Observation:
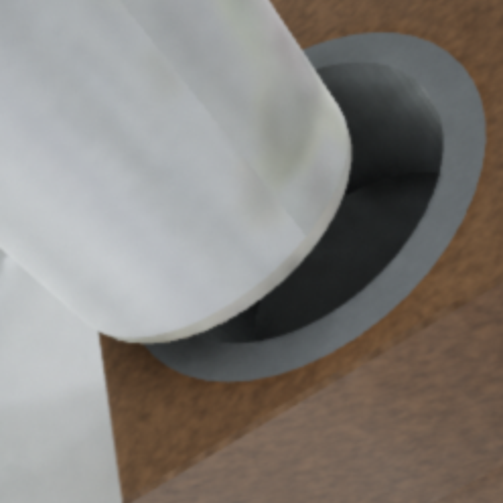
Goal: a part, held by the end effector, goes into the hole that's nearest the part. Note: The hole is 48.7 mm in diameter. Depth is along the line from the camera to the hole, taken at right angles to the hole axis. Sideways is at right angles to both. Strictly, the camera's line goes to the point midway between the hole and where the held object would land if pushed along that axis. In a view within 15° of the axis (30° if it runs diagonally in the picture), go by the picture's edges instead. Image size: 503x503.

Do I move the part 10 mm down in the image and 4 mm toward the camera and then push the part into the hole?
Not yet. That move goes the wrong way. Swing the part's back end 4.8° down in the image and 4.3° toward the camera, pivoting on its leading end. Move the part 10 mm up in the image and 4 mm toward the camera. Then push it straight in.
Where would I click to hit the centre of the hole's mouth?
[285, 194]
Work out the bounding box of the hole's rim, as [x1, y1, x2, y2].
[153, 62, 443, 343]
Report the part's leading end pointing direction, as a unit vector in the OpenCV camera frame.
[0.53, 0.59, 0.61]
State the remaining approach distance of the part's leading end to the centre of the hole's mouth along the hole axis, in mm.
3 mm
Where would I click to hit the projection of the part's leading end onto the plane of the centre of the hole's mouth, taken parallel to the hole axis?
[226, 230]
